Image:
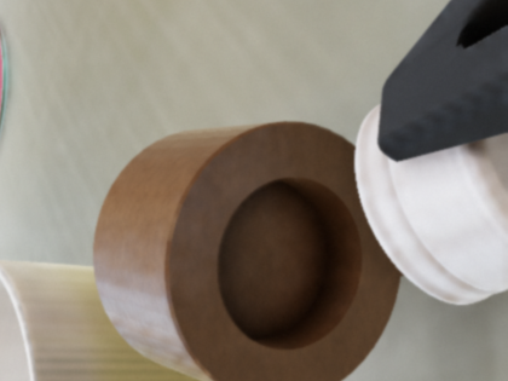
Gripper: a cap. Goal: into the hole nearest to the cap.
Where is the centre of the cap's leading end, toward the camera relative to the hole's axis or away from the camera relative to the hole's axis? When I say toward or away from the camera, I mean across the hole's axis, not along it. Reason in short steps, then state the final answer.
Leading end at (430, 200), hole at (291, 264)
Gap along the axis ≈ 37.2 mm
Pushed straight in, it lands at (276, 194)
Its miss has a component of 22.2 px toward the camera
Scale that way ≈ 4.53 px/mm
Offset = 22.2 / 4.53 = 4.9 mm
Answer: toward
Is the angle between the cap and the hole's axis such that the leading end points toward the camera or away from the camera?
toward
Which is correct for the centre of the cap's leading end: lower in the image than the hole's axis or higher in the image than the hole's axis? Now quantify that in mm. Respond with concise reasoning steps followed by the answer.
Leading end at (430, 200), hole at (291, 264)
Gap along the axis ≈ 37.2 mm
Pushed straight in, it lands at (276, 194)
Its miss has a component of 67.6 px up in the image
Scale that way ≈ 5.43 px/mm
Offset = 67.6 / 5.43 = 12.4 mm
Answer: higher, 12.4 mm
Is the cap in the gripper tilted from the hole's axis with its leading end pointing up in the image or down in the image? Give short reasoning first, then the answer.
Leading end at (430, 200)
10 mm back along its center line: (492, 174)
If it were straight, that would be at (486, 202)
The difference has a component of 28.3 px up in the image
At about 7.41 px/mm, that's 28.3 / 7.41 = 3.8 mm
Its back end leans asin(3.8 / 10) = 22° that way, so its leading end points down in the image
Answer: down
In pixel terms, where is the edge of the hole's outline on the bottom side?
(283, 350)
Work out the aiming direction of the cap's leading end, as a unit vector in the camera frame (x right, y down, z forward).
[-0.49, 0.31, 0.81]
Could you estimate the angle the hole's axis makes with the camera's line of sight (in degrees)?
37°
